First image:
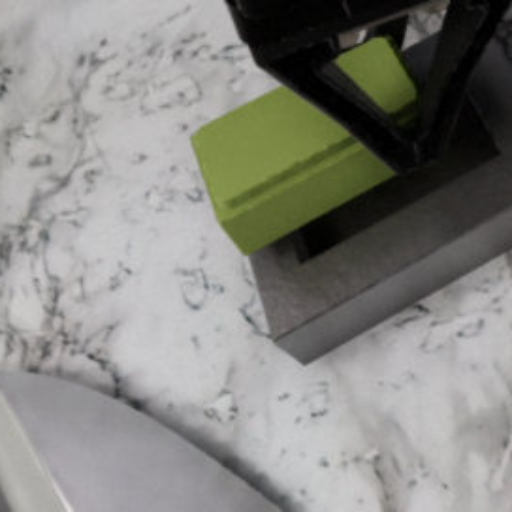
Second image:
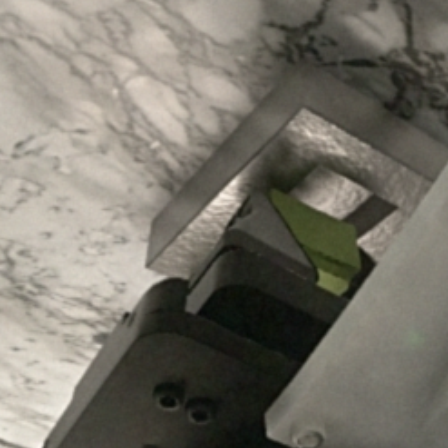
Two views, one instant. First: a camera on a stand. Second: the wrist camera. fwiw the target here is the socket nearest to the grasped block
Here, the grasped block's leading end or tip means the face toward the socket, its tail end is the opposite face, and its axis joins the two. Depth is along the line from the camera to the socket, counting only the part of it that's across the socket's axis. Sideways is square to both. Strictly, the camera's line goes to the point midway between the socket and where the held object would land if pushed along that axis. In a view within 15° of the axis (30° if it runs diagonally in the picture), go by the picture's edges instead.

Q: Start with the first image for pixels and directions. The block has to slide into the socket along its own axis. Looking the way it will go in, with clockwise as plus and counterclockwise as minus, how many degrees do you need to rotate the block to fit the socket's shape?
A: +3°
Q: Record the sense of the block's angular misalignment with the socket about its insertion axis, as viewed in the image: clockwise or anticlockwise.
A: anticlockwise
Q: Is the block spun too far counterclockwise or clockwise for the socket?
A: Counterclockwise
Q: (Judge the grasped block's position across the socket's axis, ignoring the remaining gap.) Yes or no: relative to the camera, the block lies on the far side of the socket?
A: Yes
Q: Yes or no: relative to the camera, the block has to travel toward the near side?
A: Yes
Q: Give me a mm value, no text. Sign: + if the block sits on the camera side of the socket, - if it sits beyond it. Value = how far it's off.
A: -9
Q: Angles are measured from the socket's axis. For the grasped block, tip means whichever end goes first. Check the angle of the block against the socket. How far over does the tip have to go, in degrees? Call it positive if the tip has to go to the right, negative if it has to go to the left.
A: +6°
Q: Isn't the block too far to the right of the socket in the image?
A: No
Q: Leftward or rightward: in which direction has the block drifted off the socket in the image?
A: Leftward
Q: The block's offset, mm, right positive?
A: -11 mm
